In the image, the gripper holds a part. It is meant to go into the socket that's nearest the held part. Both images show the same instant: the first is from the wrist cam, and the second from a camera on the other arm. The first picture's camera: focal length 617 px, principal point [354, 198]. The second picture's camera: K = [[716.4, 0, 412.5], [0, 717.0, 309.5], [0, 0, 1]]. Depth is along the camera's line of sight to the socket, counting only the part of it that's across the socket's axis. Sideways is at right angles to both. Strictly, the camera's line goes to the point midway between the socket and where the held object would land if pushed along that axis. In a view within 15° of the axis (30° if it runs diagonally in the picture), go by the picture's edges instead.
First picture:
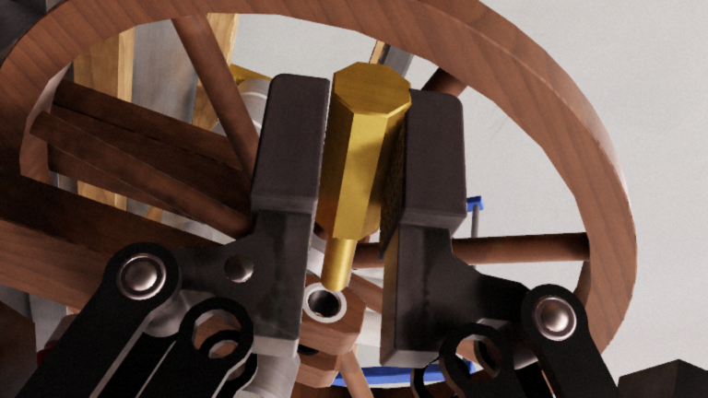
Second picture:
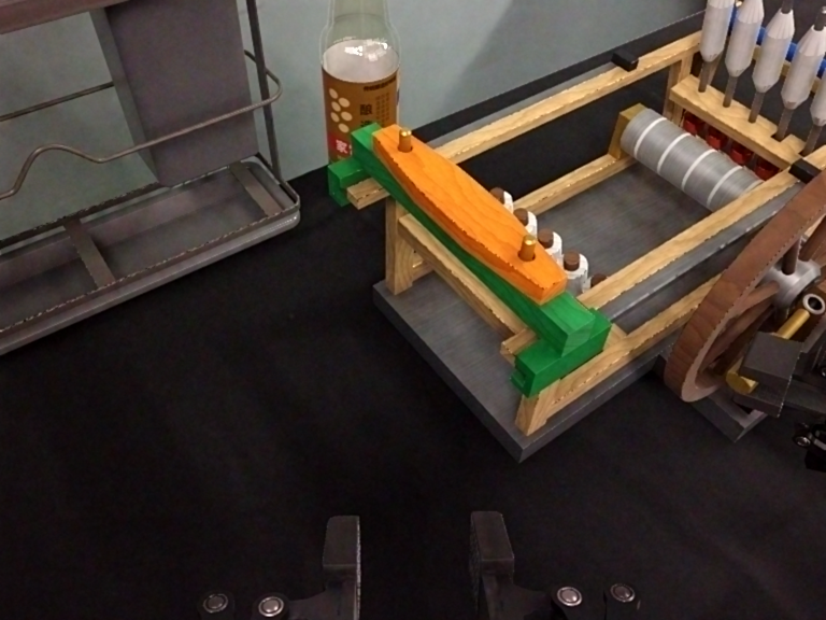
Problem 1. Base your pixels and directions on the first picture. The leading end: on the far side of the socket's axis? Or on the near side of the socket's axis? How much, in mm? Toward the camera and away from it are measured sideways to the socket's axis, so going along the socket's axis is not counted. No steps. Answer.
near side, 0.3 mm
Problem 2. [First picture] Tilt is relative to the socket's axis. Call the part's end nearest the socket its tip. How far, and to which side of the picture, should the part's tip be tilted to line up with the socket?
6° to the left
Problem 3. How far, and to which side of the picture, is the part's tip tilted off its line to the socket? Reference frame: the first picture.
6° to the right
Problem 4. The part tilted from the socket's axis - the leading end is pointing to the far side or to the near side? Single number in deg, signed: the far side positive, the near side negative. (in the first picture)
+6
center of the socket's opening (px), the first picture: [323, 302]
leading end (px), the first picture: [333, 282]
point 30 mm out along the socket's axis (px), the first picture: [366, 195]
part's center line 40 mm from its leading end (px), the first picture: [365, 121]
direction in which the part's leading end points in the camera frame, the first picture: [-0.13, 0.64, 0.76]
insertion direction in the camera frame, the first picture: [-0.26, 0.68, 0.69]
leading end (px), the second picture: [804, 312]
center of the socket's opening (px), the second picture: [814, 304]
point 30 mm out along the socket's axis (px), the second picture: [768, 339]
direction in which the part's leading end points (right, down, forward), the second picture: [0.74, -0.59, 0.33]
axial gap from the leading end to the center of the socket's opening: 7.2 mm
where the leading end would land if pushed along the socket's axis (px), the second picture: [815, 304]
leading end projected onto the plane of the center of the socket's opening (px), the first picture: [324, 304]
